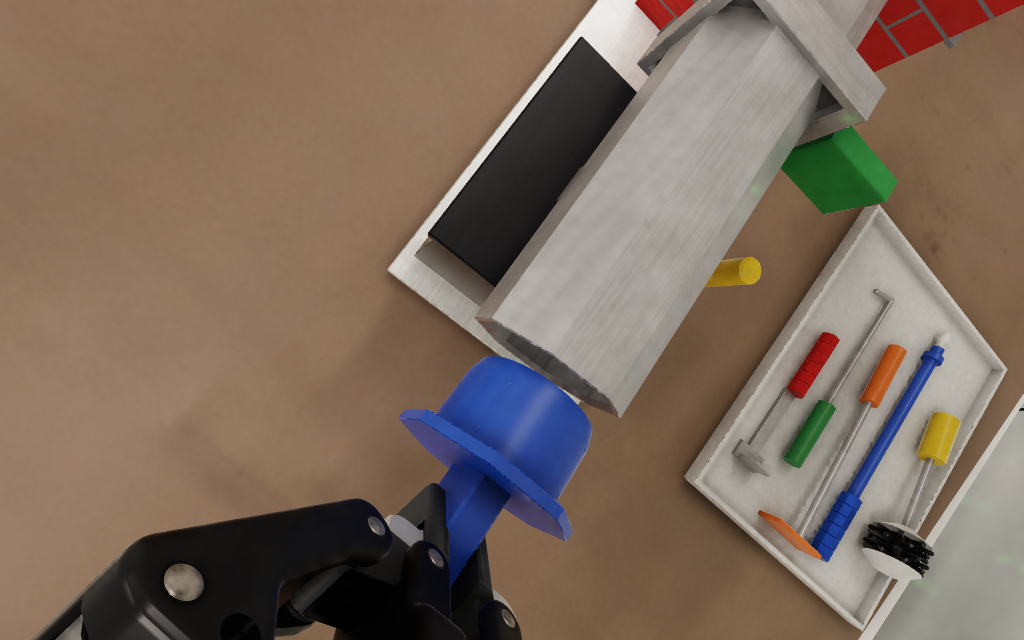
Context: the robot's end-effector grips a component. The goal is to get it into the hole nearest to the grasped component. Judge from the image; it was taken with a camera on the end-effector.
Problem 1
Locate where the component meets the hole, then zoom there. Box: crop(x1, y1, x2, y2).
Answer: crop(380, 310, 670, 600)
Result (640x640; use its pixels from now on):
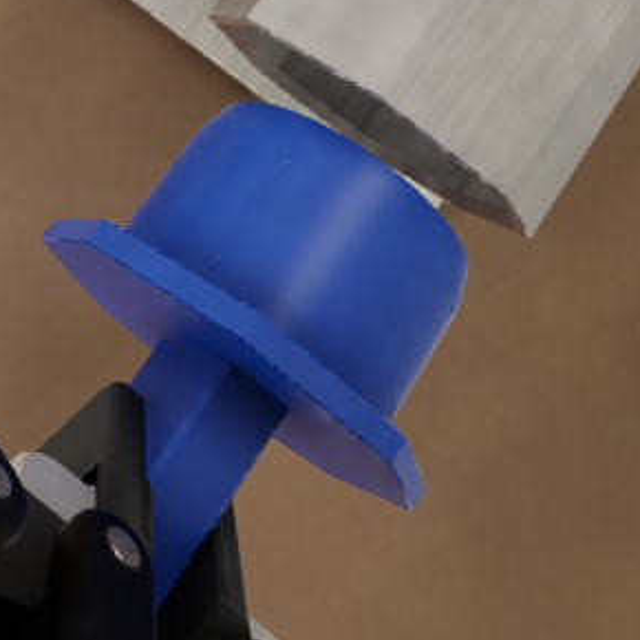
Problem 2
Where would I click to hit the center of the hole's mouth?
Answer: (364, 125)
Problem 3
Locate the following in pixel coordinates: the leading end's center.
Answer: (342, 193)
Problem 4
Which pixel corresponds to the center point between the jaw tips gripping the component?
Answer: (122, 467)
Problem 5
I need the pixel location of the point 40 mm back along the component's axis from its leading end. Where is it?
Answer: (193, 413)
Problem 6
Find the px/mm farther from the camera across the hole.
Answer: 0.8
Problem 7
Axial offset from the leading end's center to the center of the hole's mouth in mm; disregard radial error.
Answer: 11.1 mm
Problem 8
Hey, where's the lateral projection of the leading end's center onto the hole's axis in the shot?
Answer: (325, 182)
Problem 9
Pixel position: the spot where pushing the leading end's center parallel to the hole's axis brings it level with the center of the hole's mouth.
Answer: (381, 136)
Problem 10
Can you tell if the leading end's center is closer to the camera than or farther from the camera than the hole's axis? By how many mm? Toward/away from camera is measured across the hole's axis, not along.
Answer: Hard to tell from this view: probably between 6.0 mm closer and 6.0 mm farther. I'd look again from closer, or from another side.
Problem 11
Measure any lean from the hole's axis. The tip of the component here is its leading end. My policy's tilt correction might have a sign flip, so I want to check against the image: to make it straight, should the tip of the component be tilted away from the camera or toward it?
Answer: The tip should be tilted toward the camera.
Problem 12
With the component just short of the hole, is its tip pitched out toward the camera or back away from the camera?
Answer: Back away from the camera
